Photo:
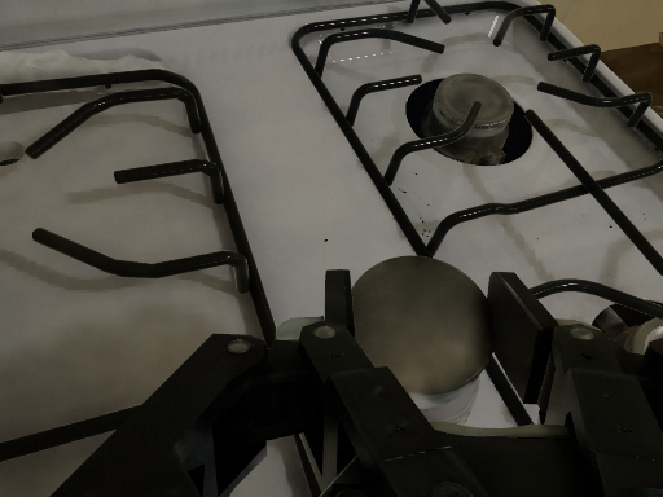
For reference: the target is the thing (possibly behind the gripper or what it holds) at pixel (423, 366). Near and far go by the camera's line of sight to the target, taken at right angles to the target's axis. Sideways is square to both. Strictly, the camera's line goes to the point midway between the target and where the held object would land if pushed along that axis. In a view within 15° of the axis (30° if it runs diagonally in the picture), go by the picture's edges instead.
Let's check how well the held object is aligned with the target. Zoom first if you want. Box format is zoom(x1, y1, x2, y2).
zoom(270, 260, 500, 490)
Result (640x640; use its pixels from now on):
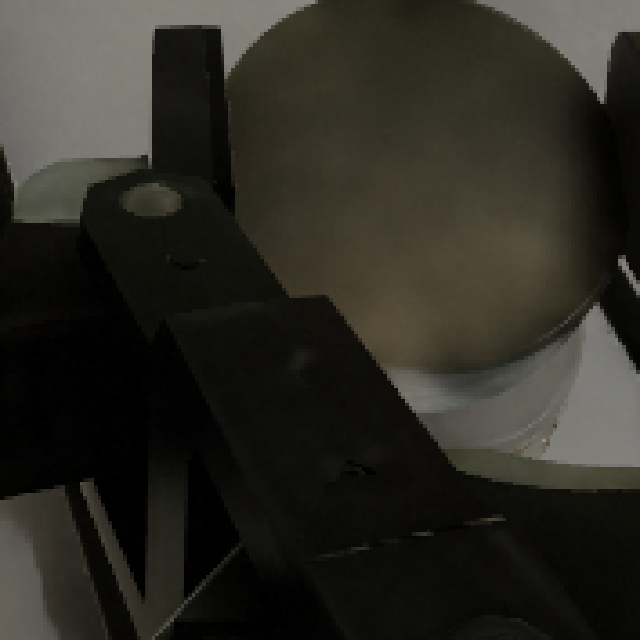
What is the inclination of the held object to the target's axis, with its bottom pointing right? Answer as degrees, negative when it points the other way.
2
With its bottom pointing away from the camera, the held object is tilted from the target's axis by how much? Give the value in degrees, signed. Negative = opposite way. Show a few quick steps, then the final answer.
If it were straight, the held object would be seen about 31° from end-on
It's seen about 26° from end-on
Its back end leans 31 - 26 = 5° towards the camera, so its bottom points away from the camera
So: 5
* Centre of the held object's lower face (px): x=396, y=216
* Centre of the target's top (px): x=427, y=294
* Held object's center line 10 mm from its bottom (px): x=412, y=178
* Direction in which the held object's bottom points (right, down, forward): [-0.05, 0.54, 0.84]
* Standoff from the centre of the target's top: 11.7 mm
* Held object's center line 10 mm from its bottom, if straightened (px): x=418, y=173
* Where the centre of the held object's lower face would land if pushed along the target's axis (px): x=372, y=261
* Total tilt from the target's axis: 6°
